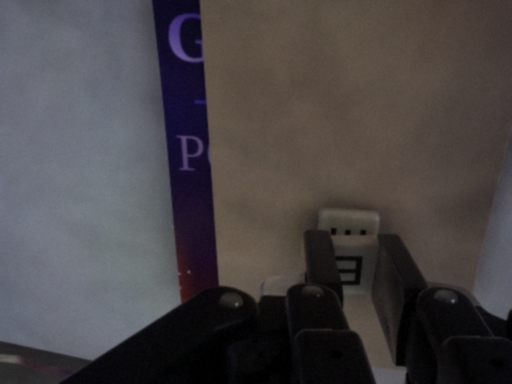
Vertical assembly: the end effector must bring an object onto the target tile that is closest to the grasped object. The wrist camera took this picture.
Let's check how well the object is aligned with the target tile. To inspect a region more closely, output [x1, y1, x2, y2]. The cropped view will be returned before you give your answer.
[280, 170, 420, 310]
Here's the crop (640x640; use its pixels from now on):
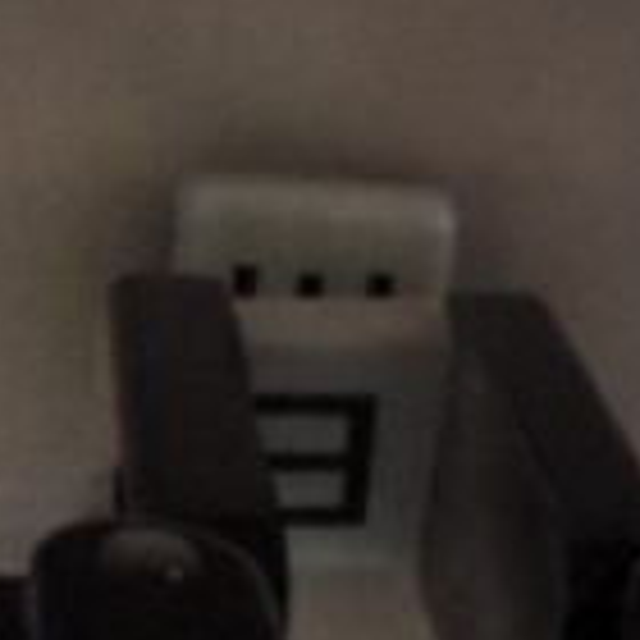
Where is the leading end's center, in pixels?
(302, 411)
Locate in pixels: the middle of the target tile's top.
(307, 319)
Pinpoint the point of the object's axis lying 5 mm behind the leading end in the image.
(310, 458)
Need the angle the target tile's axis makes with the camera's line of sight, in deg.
35 degrees
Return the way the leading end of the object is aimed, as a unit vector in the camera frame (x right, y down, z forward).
[0.02, -0.52, 0.86]
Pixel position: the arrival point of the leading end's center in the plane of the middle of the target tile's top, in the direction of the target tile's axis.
(306, 314)
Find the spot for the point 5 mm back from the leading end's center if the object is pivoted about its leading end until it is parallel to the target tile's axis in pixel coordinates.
(300, 457)
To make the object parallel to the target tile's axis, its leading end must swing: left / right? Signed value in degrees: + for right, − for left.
+8
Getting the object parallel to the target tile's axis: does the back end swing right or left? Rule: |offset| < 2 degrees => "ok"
left
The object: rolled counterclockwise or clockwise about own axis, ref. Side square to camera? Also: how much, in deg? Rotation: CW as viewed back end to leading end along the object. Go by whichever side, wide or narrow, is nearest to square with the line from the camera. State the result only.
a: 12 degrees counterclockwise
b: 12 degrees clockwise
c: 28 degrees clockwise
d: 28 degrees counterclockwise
b
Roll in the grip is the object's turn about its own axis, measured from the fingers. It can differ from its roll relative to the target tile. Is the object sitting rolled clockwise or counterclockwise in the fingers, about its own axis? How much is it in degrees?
counterclockwise, 3 degrees
